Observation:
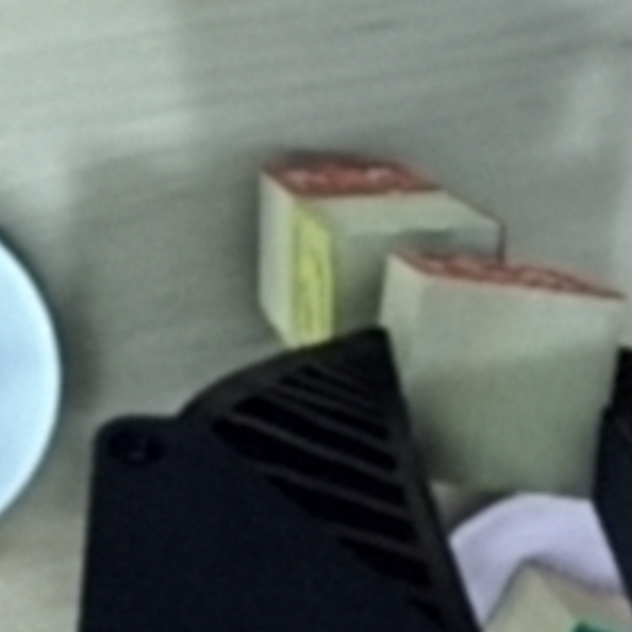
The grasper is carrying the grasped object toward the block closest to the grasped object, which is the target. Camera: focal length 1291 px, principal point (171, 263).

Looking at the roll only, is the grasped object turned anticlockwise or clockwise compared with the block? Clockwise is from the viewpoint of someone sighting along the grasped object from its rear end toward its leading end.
Clockwise
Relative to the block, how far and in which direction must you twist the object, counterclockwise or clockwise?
Twist it 10° counterclockwise.
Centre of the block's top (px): (417, 312)
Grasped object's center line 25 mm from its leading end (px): (502, 381)
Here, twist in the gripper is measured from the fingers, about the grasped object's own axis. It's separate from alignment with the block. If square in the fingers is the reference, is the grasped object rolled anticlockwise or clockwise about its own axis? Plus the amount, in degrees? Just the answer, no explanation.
Clockwise, 6°
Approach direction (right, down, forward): [-0.13, -0.24, 0.96]
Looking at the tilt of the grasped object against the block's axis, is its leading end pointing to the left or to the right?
Right
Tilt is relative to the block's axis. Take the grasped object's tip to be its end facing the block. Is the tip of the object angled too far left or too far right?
Too far right
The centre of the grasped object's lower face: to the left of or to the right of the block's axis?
Right
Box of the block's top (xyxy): [330, 223, 505, 400]
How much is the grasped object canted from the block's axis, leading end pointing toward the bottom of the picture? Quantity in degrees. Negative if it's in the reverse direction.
7
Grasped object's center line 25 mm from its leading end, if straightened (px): (523, 402)
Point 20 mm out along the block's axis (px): (458, 348)
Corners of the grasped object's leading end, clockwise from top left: (389, 248), (566, 271), (536, 450), (363, 428)
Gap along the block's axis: 7.3 mm
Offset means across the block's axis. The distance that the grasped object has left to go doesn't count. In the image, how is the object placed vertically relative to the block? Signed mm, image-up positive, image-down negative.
-4.5 mm
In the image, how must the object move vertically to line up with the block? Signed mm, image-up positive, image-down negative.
+4.5 mm
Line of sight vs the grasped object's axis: 16°
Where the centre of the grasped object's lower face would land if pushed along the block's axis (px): (449, 337)
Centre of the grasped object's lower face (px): (463, 350)
